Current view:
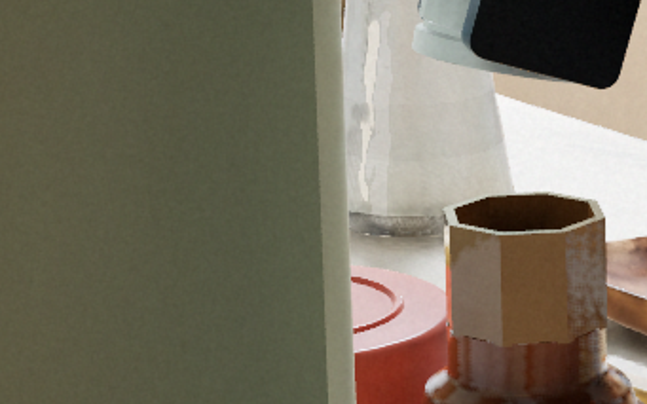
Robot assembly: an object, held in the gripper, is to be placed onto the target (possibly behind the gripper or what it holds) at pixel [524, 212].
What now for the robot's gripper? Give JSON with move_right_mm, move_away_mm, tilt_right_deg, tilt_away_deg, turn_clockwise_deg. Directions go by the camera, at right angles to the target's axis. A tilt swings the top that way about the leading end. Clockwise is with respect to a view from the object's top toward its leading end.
{"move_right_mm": 1.0, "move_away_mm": 1.8, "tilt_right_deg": -10, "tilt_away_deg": -7, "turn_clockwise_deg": 0}
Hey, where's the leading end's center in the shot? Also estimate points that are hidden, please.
[514, 65]
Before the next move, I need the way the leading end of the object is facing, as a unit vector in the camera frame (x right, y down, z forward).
[-0.16, 0.98, 0.15]
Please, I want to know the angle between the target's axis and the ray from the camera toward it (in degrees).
75°
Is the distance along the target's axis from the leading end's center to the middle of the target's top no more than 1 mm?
no
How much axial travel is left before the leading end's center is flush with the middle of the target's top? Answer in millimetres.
22.3 mm
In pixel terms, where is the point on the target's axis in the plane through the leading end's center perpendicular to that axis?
[521, 62]
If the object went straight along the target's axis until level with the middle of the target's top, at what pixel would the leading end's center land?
[517, 215]
